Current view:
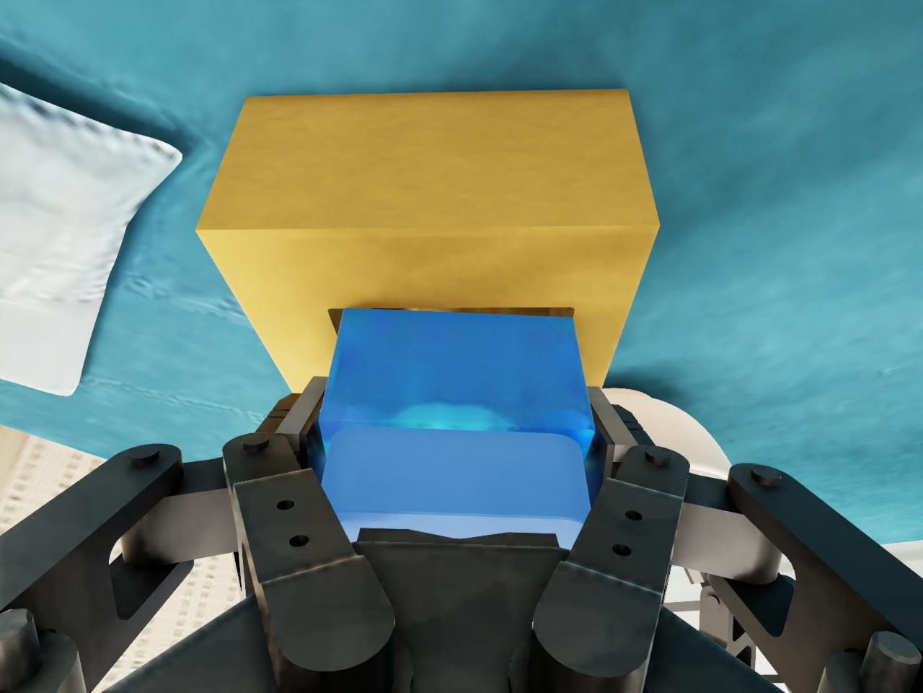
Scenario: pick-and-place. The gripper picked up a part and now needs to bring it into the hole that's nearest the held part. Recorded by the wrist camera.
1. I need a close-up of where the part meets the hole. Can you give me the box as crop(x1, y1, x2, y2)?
crop(190, 140, 670, 620)
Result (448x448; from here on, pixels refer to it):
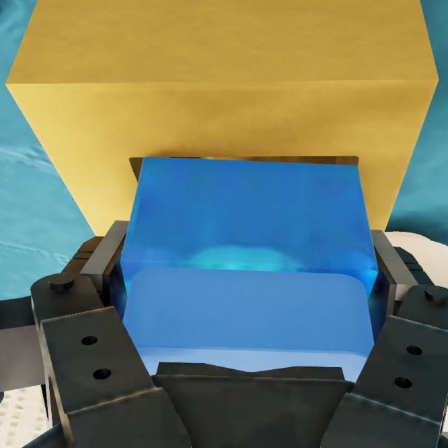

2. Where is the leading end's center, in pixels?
(247, 231)

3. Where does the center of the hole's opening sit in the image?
(248, 216)

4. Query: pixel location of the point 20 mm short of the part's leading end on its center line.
(246, 281)

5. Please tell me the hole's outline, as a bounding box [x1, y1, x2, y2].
[127, 155, 360, 260]

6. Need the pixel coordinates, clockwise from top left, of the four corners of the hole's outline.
(127, 156), (360, 155), (337, 260), (167, 259)

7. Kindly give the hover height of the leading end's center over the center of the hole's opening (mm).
6.4

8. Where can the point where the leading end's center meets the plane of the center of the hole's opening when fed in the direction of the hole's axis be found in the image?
(248, 214)

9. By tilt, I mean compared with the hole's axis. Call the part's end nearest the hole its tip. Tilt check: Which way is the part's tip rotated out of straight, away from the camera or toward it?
The tip is rotated 11° away from the camera.

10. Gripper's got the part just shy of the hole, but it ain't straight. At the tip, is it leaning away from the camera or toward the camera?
Away

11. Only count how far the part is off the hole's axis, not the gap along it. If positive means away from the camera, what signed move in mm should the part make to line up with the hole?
+1.0 mm

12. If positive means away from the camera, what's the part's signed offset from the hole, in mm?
-1.0 mm

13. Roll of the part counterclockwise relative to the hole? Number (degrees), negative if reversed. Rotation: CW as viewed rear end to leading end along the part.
-5

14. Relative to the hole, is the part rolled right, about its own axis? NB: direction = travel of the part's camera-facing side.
yes

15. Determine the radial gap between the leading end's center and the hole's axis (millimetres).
1.0
